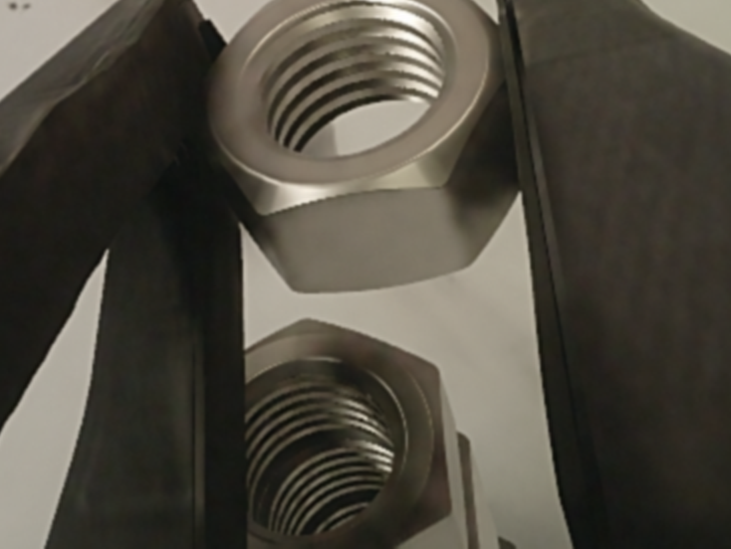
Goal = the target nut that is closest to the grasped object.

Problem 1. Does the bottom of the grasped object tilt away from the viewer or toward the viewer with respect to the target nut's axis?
toward

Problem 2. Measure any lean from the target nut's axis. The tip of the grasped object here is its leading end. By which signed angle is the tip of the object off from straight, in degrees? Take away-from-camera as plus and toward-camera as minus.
-4°

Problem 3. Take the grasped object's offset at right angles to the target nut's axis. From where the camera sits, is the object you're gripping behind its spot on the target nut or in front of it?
Behind

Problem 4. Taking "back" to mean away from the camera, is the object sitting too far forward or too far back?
too far back

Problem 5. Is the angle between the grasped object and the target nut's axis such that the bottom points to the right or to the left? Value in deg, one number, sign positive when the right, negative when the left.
1

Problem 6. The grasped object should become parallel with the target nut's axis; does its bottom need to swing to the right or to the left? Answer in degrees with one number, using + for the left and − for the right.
1

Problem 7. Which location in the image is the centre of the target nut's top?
(302, 443)

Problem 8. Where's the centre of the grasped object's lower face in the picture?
(382, 175)

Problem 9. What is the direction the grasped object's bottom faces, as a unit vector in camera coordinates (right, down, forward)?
[0.28, 0.69, 0.67]

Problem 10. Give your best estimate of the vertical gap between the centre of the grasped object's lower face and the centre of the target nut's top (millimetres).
16.3 mm

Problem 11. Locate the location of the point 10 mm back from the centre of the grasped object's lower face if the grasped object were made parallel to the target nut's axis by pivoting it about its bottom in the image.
(356, 96)

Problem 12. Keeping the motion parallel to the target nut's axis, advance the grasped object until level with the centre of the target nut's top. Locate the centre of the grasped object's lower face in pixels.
(417, 284)
